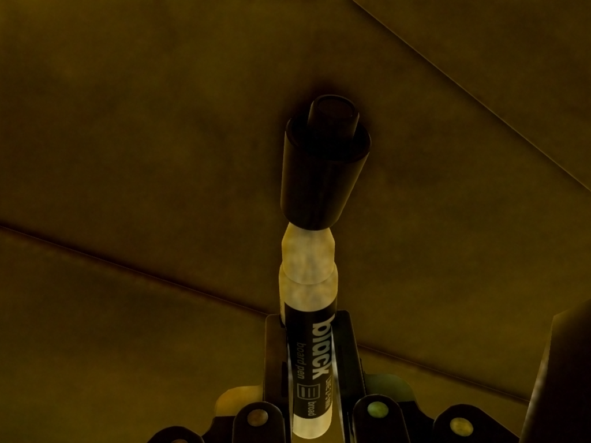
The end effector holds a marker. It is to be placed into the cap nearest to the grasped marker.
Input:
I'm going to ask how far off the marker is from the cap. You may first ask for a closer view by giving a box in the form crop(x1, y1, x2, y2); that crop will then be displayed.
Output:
crop(220, 160, 390, 330)
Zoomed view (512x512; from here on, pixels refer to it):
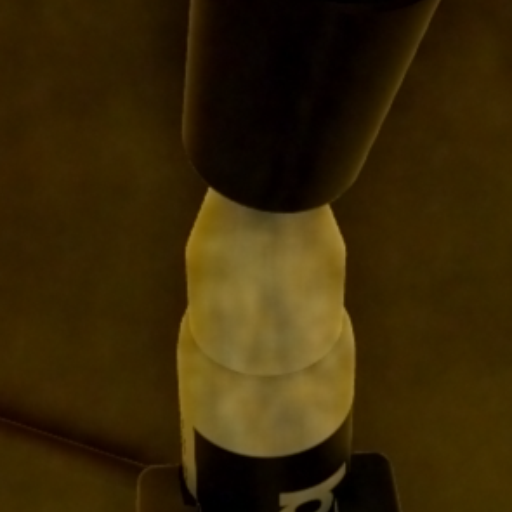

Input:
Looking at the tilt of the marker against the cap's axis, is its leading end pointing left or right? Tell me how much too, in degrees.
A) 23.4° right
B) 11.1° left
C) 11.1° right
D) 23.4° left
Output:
B

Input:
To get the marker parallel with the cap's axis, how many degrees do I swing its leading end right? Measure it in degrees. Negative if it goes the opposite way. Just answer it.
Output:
11.1

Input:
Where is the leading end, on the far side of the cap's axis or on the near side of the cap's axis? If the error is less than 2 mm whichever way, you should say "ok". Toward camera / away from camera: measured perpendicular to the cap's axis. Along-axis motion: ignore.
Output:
ok

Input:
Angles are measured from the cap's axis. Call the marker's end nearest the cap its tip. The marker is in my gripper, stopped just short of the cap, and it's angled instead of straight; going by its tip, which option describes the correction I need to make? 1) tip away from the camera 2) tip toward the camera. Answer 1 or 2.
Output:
2
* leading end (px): [265, 167]
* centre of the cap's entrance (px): [271, 145]
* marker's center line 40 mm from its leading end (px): [266, 458]
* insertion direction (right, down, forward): [0.15, -0.67, -0.73]
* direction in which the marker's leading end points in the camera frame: [-0.02, -0.75, -0.66]
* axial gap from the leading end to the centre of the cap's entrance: 2 mm
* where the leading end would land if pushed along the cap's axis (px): [270, 148]
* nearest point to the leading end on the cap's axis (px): [266, 164]
